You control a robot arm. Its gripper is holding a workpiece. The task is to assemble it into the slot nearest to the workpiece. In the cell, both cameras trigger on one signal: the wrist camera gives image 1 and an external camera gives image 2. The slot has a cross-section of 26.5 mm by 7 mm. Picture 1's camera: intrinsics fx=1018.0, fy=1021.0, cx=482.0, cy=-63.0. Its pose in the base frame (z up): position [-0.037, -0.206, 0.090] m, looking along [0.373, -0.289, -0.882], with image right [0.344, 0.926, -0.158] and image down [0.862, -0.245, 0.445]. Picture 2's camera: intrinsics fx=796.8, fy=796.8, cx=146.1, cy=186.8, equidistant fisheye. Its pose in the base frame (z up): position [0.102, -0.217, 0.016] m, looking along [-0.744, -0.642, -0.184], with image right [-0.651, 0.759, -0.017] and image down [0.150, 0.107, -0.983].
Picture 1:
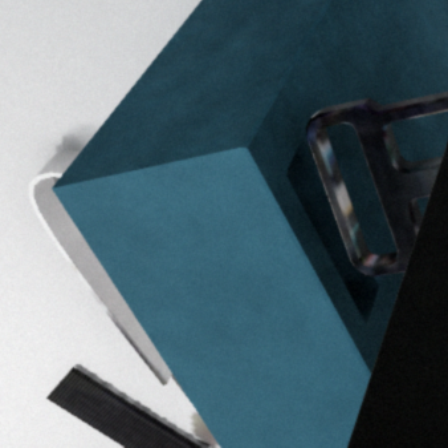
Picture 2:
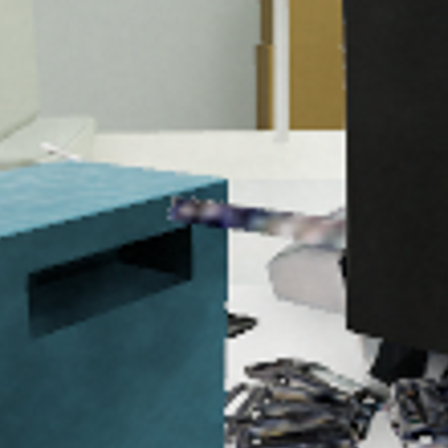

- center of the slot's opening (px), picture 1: (334, 233)
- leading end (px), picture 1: (331, 196)
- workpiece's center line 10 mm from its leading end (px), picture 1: (404, 182)
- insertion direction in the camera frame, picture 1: [-0.93, 0.24, 0.29]
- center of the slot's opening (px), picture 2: (119, 276)
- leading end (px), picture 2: (219, 213)
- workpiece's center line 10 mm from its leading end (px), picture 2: (297, 225)
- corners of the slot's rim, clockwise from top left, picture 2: (25, 273), (192, 223), (193, 278), (30, 341)
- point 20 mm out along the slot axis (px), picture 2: (275, 313)
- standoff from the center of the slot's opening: 6.1 mm
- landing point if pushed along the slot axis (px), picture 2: (177, 206)
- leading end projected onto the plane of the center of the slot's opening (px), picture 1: (288, 205)

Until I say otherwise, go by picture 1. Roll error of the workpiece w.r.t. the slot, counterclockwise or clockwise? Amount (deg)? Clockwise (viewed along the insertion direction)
clockwise, 14 degrees

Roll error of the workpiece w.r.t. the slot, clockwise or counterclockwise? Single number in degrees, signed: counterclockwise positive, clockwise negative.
-14

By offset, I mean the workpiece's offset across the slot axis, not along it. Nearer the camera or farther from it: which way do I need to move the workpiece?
Farther from it.

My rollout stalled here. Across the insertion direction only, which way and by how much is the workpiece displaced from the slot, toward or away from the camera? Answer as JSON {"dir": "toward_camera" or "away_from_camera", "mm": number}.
{"dir": "toward_camera", "mm": 11.1}

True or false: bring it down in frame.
True

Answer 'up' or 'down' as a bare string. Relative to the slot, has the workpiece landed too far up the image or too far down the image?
up
